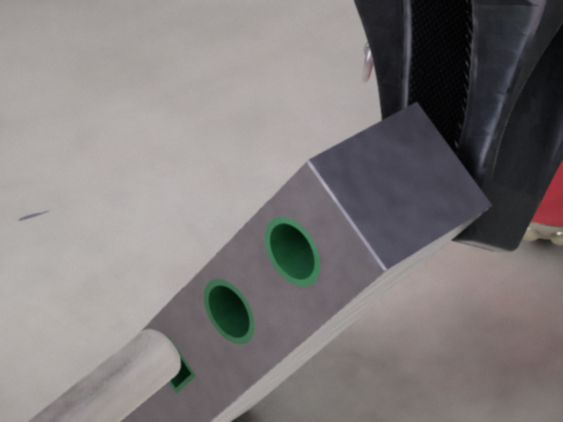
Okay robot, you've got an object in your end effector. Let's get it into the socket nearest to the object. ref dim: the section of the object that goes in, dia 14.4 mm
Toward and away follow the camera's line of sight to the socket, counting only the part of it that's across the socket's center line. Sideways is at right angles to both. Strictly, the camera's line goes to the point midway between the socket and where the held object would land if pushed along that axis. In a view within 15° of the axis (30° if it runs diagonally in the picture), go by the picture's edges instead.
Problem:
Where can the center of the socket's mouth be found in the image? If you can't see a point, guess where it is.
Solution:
(228, 311)

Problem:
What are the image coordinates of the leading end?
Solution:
(165, 348)

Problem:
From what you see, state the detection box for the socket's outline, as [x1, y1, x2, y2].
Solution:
[208, 285, 249, 337]

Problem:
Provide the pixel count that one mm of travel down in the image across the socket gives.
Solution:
3.7

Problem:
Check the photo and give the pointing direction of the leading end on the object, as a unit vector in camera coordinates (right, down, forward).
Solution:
[0.67, -0.53, 0.53]

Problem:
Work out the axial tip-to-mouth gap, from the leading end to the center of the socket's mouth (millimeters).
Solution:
25.9

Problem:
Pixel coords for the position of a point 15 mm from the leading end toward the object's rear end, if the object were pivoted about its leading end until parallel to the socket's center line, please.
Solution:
(121, 373)

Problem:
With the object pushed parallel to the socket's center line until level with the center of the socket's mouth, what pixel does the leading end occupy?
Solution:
(235, 306)

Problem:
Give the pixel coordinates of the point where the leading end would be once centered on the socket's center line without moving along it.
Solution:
(158, 353)

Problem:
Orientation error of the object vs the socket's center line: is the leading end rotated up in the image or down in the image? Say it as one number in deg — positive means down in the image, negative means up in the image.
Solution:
-8

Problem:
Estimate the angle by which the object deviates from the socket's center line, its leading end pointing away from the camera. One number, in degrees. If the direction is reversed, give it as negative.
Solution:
-6

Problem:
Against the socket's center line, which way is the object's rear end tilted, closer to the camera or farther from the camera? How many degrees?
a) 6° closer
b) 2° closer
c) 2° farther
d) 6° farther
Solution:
d

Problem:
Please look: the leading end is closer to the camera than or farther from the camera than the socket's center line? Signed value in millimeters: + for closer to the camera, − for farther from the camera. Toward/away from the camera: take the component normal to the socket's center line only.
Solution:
4.0
